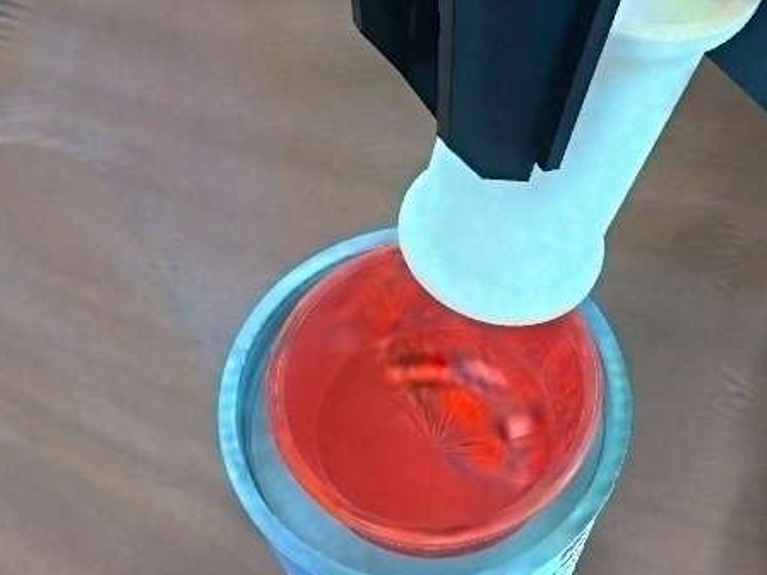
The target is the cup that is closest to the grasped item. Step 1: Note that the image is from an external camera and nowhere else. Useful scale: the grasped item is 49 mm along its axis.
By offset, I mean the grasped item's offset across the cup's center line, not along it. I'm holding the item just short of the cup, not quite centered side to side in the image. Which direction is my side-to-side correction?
Leftward.
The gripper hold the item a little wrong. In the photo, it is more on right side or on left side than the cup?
Right side
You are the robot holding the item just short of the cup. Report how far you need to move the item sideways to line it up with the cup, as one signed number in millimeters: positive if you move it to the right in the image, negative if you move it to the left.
-9.0 mm
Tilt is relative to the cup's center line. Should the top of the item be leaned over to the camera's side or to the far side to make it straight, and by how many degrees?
To the camera's side, 5 degrees.
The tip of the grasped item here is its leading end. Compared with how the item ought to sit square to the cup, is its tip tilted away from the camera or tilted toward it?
Toward it
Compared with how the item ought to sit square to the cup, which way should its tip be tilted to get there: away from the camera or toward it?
Away from the camera
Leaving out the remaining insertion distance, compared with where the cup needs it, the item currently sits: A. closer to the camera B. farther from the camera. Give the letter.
B
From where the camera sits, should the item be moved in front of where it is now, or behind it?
in front
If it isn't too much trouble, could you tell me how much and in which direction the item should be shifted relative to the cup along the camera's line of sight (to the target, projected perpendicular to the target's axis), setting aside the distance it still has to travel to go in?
19.4 mm toward the camera
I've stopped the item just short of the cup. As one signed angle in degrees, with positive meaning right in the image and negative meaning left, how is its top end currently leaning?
12°
